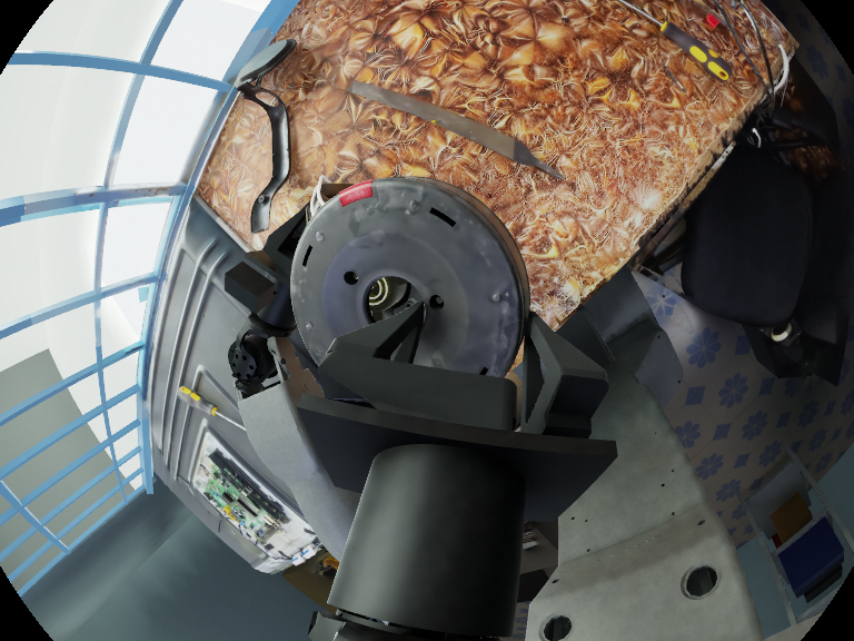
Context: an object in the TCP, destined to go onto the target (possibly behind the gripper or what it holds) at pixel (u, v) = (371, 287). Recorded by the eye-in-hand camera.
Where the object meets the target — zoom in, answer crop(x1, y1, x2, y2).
crop(190, 40, 580, 430)
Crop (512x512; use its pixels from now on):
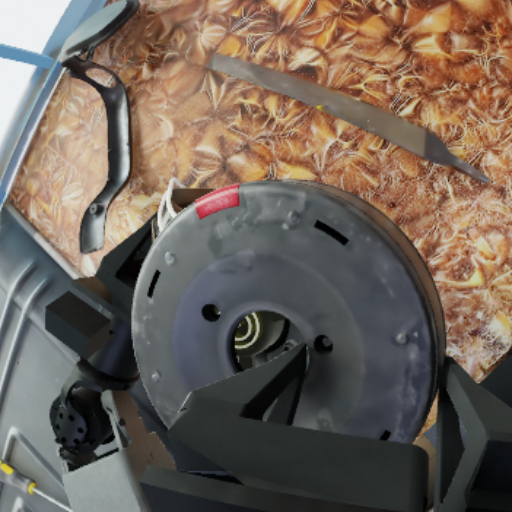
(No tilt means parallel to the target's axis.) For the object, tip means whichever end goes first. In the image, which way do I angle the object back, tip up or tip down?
Tip down
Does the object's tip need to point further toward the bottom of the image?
Yes
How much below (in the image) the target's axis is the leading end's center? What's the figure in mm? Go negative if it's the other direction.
3.1
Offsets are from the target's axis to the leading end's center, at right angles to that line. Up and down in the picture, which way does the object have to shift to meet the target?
Up
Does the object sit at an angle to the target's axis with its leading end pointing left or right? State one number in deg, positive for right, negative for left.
4
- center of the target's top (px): [237, 325]
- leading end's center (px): [286, 339]
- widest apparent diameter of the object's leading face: 306 px
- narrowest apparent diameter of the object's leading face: 274 px
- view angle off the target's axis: 28 degrees
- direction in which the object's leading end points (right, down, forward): [0.33, -0.34, 0.88]
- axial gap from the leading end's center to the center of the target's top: 10.2 mm
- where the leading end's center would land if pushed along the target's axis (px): [292, 334]
